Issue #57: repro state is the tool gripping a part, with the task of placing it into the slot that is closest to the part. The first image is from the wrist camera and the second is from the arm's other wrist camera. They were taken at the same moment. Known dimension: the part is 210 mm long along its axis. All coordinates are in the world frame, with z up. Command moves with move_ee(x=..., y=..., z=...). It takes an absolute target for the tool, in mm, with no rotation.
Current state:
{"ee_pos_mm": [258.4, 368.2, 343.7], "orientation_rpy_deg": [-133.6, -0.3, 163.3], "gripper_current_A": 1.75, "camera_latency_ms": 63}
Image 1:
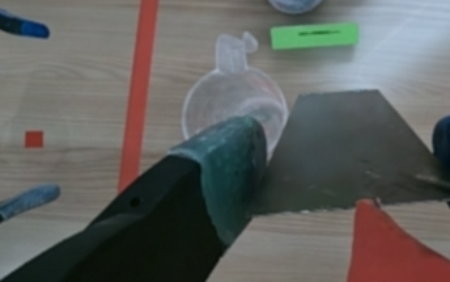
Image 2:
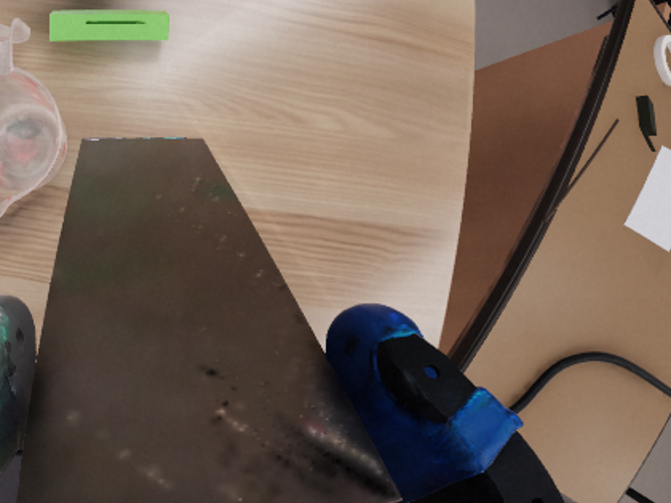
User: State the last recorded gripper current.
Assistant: 1.75 A
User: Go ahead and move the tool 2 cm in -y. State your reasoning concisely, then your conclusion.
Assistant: Now at [258.4, 368.2, 343.7]
Move by [0.0, -20.0, 0.0]
x: 258.4 + 0.0 = 258.4
y: 368.2 - 20.0 = 348.2
z: 343.7 + 0.0 = 343.7
Answer: move_ee(x=258.4, y=348.2, z=343.7)
